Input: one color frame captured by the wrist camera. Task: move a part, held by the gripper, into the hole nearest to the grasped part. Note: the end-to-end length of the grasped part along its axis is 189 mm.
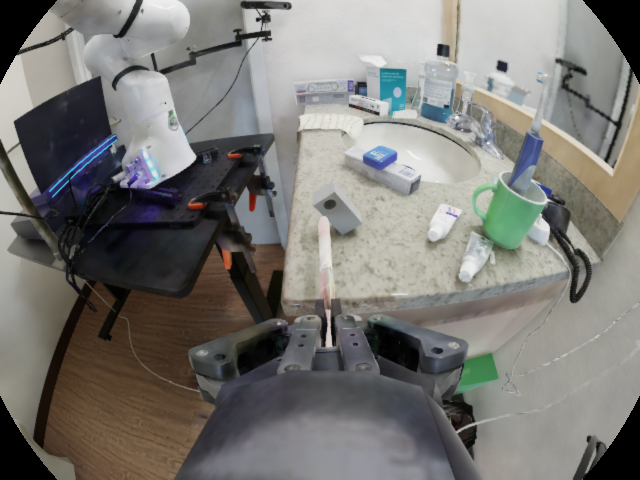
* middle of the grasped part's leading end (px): (323, 218)
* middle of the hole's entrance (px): (329, 204)
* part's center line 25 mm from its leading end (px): (324, 232)
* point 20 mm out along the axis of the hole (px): (331, 215)
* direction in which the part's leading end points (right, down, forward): [-0.02, -0.67, 0.75]
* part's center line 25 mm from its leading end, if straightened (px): (324, 233)
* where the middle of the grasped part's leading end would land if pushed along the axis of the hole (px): (322, 208)
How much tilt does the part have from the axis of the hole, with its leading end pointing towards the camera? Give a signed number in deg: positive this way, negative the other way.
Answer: -2
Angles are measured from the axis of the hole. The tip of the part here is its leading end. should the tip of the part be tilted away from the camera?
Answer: no
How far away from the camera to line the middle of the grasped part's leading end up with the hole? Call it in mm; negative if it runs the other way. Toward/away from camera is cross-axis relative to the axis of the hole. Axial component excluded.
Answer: -4
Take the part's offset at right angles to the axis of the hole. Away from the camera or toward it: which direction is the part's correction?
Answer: Toward the camera.
